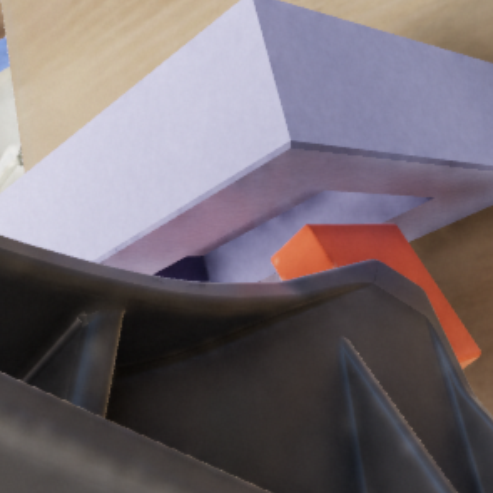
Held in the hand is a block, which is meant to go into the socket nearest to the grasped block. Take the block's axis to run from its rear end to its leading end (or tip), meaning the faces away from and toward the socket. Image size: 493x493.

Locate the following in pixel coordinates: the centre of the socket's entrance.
[251, 257]

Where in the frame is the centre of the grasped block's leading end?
[247, 318]

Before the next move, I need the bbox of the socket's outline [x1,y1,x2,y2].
[85, 189, 435, 311]

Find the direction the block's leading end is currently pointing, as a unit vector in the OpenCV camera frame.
[-0.51, -0.81, 0.31]

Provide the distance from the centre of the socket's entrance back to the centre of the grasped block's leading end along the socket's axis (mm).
11 mm

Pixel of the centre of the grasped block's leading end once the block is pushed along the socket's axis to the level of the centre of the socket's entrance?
[233, 262]

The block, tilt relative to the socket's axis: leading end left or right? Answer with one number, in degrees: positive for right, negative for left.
-16

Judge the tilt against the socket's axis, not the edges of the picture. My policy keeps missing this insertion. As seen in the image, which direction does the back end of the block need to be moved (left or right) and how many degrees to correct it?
Left, 16 degrees

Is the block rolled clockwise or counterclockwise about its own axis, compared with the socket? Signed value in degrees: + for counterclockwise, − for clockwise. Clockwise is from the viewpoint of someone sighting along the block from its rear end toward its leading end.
-6

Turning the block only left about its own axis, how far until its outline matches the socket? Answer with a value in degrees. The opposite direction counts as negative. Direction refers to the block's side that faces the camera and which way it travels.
6

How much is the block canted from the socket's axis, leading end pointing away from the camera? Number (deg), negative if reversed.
8

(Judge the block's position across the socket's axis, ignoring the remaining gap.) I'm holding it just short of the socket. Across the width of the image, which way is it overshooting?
To the left.

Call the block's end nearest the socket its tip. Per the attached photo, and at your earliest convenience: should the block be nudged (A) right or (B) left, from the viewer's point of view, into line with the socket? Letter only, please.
A

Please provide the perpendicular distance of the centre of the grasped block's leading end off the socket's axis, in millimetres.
4 mm

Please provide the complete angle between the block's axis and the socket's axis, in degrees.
18 degrees
